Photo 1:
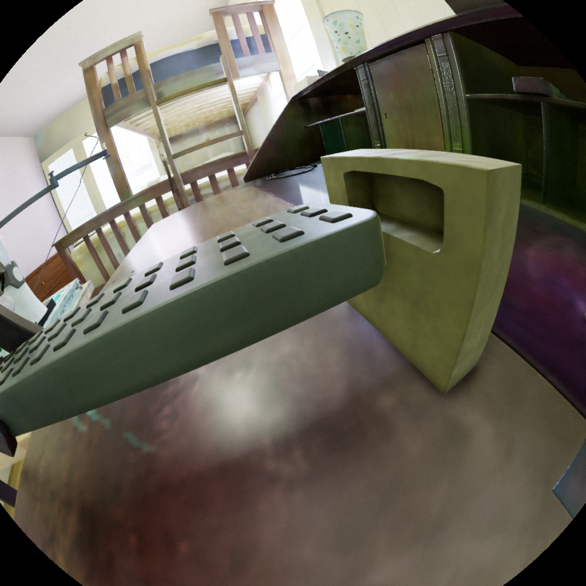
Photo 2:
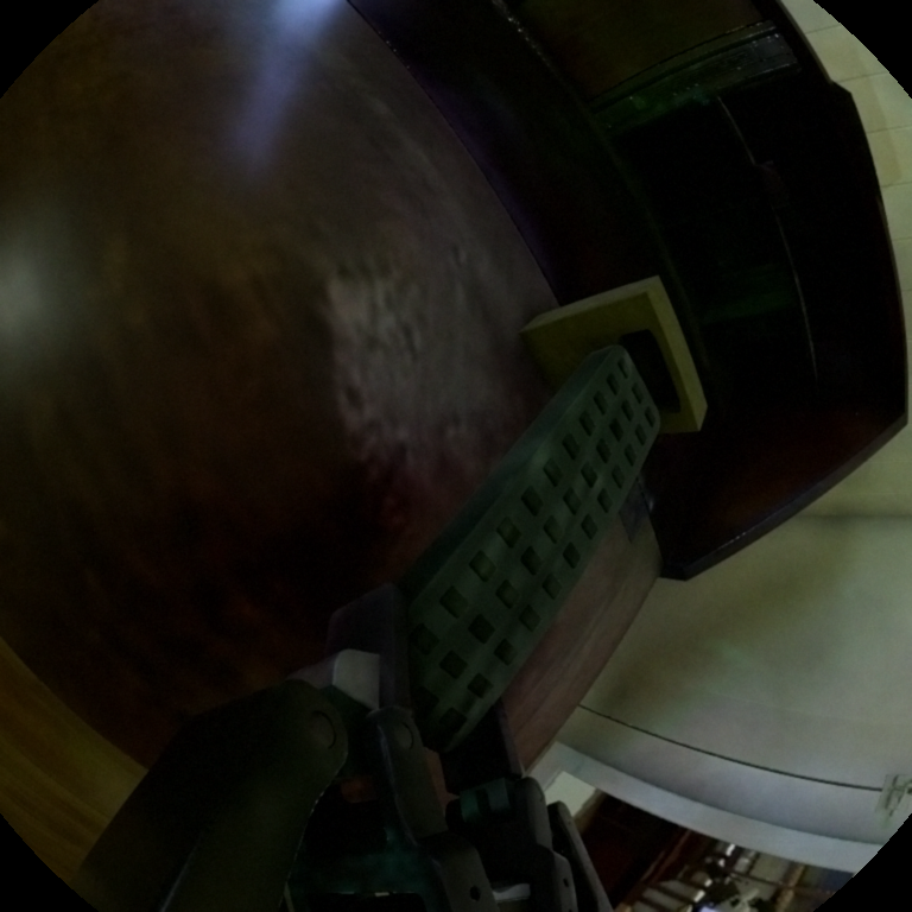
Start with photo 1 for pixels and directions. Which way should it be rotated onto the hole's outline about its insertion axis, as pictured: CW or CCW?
CW
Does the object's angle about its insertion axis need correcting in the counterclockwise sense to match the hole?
No.
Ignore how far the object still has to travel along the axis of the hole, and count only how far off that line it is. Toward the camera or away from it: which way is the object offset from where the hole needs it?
Away
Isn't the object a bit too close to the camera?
No
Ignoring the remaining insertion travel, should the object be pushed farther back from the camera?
No.
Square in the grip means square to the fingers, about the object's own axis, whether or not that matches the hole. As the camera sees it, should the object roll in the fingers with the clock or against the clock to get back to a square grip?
with the clock
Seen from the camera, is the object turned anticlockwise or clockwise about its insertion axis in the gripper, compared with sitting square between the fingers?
Anticlockwise
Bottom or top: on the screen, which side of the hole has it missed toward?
bottom
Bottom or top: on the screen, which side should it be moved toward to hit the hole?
top
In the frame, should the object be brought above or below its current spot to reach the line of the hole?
Above
